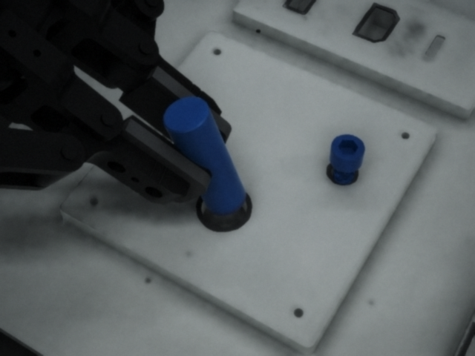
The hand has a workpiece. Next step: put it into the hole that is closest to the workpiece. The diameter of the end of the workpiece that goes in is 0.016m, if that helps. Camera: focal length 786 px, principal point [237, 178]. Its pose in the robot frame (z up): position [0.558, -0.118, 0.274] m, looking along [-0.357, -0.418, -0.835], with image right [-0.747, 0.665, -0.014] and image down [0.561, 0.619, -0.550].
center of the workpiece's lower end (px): [226, 199]
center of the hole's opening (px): [224, 207]
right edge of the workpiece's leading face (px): [246, 195]
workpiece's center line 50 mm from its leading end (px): [186, 113]
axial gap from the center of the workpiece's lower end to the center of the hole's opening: 3.2 mm
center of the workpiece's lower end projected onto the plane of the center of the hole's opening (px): [226, 203]
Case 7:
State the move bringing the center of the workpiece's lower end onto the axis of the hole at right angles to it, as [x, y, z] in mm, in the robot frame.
[1.8, 0.8, 0.0]
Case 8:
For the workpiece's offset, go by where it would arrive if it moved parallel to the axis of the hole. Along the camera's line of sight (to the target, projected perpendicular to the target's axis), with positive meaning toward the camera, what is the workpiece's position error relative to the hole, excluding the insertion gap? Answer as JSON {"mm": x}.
{"mm": -1.8}
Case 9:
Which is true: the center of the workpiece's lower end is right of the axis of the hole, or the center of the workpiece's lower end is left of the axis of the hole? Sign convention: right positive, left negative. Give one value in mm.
+0.9
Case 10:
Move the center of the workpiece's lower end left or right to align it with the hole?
left
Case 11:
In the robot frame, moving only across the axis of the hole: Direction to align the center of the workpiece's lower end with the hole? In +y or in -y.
+y
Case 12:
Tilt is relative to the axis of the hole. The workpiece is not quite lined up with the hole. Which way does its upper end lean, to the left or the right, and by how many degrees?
To the left, 14°
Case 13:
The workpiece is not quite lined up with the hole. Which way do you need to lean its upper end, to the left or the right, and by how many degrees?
To the right, 14°
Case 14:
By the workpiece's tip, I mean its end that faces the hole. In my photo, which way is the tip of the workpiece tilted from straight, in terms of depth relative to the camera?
Toward the camera
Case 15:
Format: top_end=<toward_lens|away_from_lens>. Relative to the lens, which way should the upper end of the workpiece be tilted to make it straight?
top_end=toward_lens
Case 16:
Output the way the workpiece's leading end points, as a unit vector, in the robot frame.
[-0.13, 0.22, -0.97]
